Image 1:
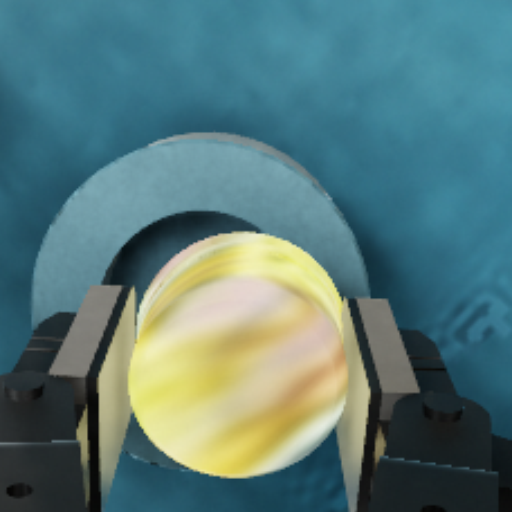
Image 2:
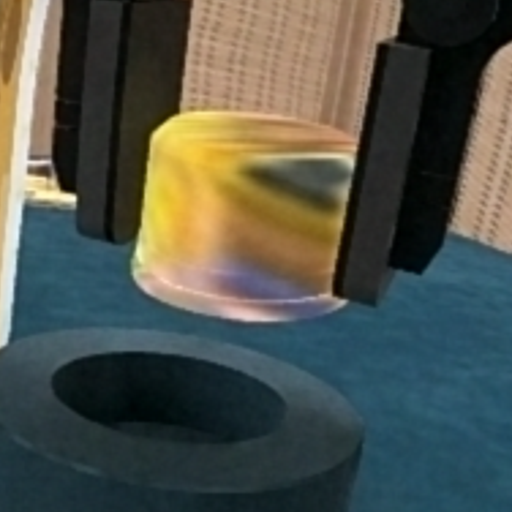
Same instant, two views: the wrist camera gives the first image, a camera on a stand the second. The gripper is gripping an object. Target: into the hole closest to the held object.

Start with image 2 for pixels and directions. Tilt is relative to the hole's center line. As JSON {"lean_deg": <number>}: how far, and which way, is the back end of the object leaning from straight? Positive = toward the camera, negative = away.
{"lean_deg": 9}
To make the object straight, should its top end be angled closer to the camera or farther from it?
It should be angled farther from the camera.
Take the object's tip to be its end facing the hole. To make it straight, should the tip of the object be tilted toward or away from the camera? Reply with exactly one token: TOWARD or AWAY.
TOWARD
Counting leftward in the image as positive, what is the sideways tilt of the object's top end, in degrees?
3°
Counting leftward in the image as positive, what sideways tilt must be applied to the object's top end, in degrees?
-3°
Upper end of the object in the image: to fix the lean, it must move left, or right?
right
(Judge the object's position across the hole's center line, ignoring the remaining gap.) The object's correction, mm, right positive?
-9 mm
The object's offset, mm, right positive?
9 mm
